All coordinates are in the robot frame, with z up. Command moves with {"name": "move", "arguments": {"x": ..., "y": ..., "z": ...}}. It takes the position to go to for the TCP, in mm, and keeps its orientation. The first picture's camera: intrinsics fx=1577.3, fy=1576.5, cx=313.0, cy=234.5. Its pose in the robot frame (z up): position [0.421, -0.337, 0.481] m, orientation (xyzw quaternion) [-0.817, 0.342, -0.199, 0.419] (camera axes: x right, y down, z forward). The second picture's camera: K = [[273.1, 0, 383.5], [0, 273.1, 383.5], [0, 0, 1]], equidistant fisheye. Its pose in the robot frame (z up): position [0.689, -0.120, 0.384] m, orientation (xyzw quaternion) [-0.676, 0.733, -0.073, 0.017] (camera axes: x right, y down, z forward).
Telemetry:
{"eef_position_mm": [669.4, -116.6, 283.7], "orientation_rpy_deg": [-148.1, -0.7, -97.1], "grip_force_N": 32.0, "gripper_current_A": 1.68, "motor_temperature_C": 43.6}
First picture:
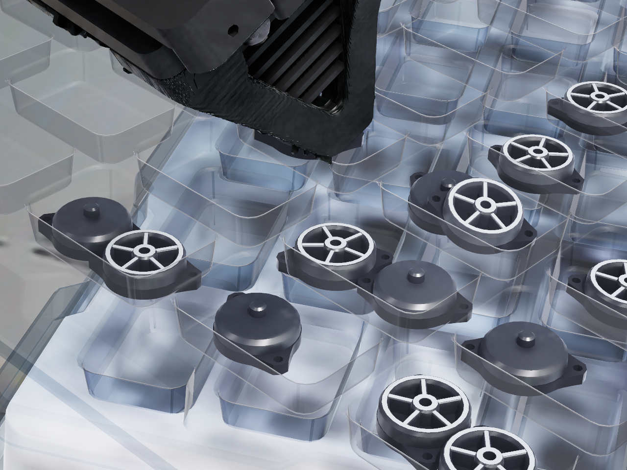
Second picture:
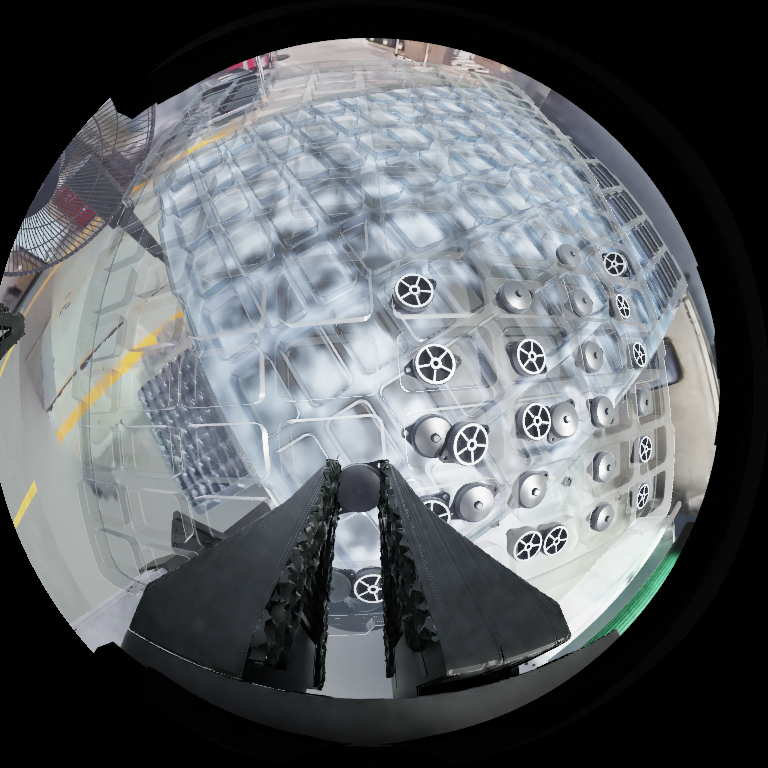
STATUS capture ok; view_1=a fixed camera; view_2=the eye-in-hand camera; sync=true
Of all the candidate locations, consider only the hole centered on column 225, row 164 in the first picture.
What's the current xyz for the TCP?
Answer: [669.4, -116.6, 283.7]
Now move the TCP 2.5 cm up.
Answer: {"name": "move", "arguments": {"x": 669.4, "y": -116.6, "z": 308.7}}
